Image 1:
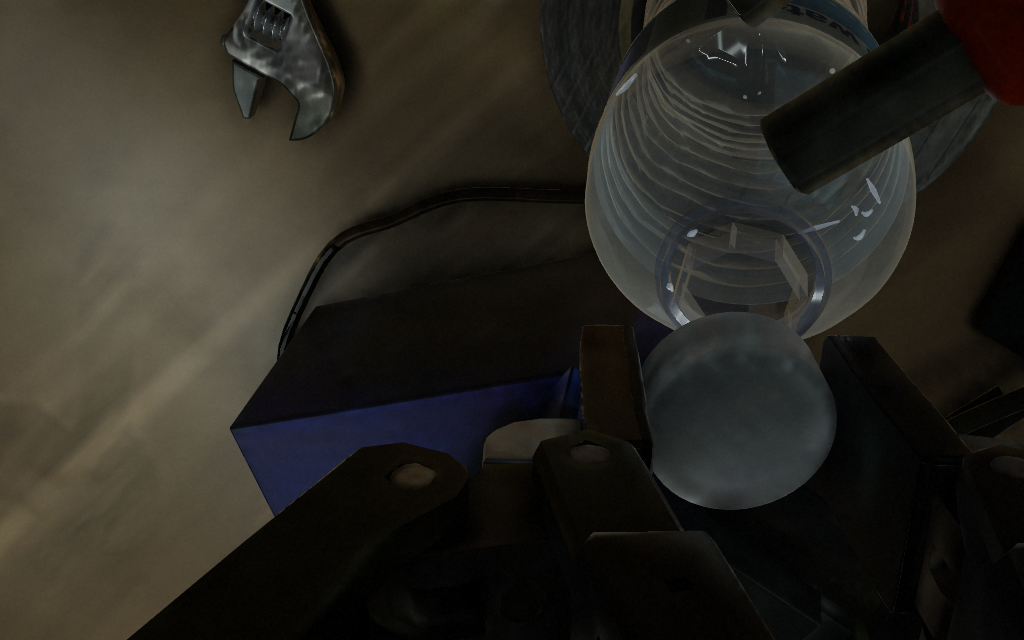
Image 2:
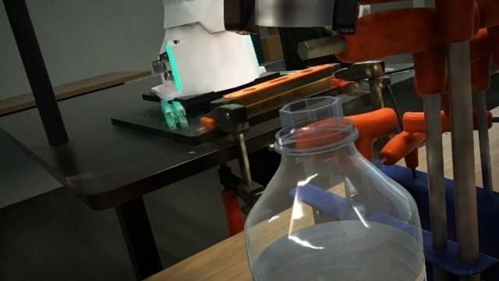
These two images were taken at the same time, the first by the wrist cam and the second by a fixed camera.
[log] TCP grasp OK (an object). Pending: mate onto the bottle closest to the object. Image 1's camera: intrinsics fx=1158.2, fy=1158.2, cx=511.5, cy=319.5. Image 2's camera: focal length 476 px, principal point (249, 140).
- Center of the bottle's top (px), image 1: (738, 302)
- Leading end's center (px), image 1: (726, 393)
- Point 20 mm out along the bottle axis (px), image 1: (731, 367)
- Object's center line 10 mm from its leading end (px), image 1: (737, 434)
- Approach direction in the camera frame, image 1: [0.21, -0.50, 0.84]
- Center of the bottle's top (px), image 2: (309, 104)
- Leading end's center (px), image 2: (293, 24)
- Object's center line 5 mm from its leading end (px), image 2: (294, 8)
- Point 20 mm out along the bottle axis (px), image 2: (299, 47)
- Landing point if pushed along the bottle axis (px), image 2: (308, 104)
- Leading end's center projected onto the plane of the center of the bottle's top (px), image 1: (735, 299)
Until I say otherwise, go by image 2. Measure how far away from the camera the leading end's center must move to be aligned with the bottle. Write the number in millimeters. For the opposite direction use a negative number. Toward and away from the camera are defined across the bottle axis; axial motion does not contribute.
-1
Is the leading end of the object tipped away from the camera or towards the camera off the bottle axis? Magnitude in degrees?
1° away
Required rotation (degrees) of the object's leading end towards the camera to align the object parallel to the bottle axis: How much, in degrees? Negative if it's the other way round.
1
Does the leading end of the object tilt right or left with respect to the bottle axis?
Left
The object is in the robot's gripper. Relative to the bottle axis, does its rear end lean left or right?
Right
